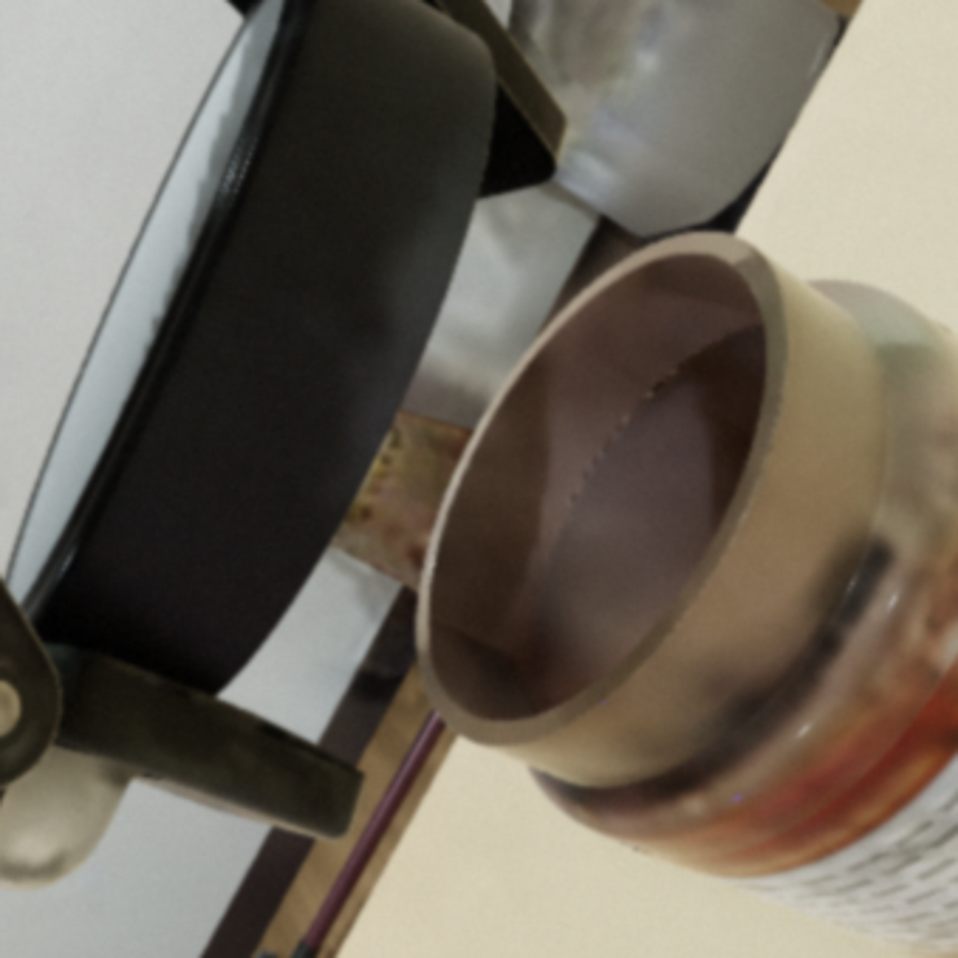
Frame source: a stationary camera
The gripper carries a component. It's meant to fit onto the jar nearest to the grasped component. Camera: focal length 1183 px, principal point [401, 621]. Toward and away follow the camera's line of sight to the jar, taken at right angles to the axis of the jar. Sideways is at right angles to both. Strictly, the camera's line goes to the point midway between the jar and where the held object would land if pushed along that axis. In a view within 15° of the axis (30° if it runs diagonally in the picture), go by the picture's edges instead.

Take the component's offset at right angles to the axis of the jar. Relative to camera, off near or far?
Near
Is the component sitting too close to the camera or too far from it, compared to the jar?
Too close
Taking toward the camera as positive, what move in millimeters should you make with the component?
-5 mm
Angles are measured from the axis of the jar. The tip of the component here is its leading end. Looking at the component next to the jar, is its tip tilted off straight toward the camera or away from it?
Its tip is tilted off toward the camera.
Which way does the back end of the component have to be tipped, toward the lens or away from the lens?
Toward the lens
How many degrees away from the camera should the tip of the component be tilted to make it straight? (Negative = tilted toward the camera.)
3°
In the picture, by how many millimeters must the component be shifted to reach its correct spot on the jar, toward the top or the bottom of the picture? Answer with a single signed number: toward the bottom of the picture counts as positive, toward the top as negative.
-5 mm
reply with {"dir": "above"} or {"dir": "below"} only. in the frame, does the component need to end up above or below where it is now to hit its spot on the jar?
{"dir": "above"}
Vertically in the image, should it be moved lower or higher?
Higher
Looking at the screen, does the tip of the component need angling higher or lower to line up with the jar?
Lower
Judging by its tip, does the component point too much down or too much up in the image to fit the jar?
up
